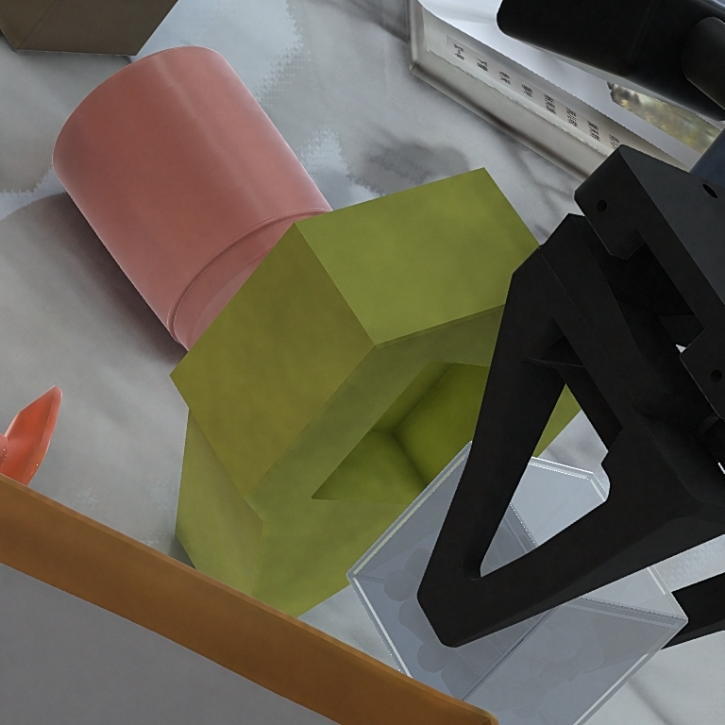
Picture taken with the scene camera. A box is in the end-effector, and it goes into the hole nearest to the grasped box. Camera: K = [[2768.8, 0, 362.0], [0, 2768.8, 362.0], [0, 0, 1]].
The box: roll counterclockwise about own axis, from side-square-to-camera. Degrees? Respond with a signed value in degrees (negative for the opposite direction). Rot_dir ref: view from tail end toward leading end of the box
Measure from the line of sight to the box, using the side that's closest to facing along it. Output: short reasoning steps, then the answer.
Across its leading end, its midline runs from (408,586) to (533,454)
Square to the camera, that would run from (385,573) to (554,470)
So it's rolled about 28° counterclockwise
Answer: 28
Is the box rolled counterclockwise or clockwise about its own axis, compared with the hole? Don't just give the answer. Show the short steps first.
Across its leading end, its midline runs from (408,586) to (533,454)
Matched to the hole, that would run from (412,587) to (529,454)
So it's rolled about 4° clockwise
Answer: Clockwise
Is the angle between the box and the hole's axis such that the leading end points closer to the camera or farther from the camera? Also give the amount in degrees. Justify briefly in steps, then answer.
If it were straight, the box would be seen about 64° from end-on
It's seen about 59° from end-on
Its tail end leans 64 - 59 = 5° closer to the camera, so its leading end points farther from the camera
Answer: Farther, 5°
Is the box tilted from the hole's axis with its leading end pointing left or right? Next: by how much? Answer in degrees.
Right, 2°
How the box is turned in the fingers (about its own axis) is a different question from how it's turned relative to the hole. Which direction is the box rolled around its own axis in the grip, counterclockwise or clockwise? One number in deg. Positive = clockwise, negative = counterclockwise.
-1
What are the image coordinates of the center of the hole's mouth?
(435,436)
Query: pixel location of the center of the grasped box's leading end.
(469,521)
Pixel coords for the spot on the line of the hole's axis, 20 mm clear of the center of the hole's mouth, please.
(480,504)
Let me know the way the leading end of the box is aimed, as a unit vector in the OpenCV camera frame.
[-0.43, -0.70, 0.57]
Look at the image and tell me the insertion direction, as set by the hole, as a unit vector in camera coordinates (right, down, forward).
[-0.48, -0.73, 0.49]
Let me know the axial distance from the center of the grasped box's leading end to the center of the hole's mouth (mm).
22.0 mm
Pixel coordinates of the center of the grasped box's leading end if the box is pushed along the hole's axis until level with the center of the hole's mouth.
(420,446)
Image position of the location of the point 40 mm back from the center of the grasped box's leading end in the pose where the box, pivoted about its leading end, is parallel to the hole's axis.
(564,666)
